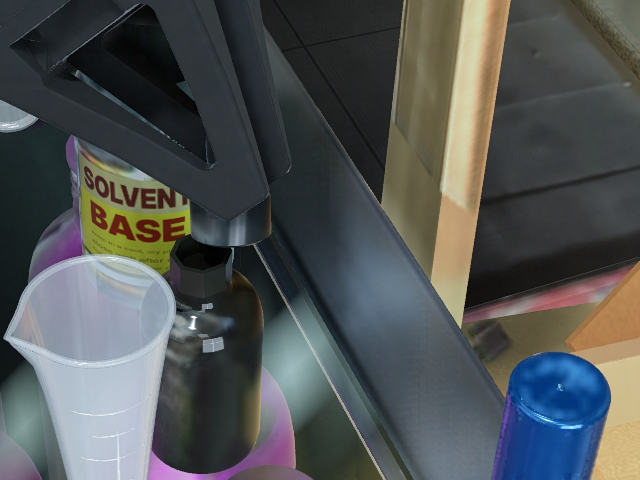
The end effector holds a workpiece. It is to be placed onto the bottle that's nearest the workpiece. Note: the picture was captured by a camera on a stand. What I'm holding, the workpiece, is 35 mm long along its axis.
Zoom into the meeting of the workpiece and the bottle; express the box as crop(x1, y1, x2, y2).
crop(130, 150, 320, 340)
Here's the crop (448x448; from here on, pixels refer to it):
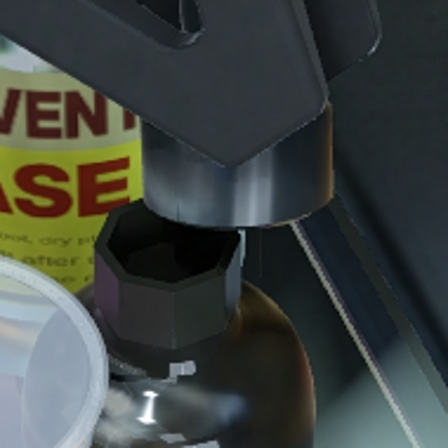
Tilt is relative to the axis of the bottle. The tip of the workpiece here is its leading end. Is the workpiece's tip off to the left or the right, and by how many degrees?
The right, 2°
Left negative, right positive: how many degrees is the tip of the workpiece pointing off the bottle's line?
2°
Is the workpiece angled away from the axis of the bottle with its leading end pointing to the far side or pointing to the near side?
Near side
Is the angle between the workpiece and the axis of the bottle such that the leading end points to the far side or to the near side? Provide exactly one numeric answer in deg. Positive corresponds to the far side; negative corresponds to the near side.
-23
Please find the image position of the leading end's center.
(238, 202)
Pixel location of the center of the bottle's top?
(167, 241)
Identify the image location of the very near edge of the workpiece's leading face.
(238, 235)
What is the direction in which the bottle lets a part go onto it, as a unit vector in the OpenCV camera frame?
[-0.05, 0.73, 0.68]
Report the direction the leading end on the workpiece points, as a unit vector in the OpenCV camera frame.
[0.01, 0.94, 0.34]
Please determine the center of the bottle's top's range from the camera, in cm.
45.0 cm
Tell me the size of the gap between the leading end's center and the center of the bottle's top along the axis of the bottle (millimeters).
6 mm
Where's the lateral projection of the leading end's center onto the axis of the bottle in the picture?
(167, 203)
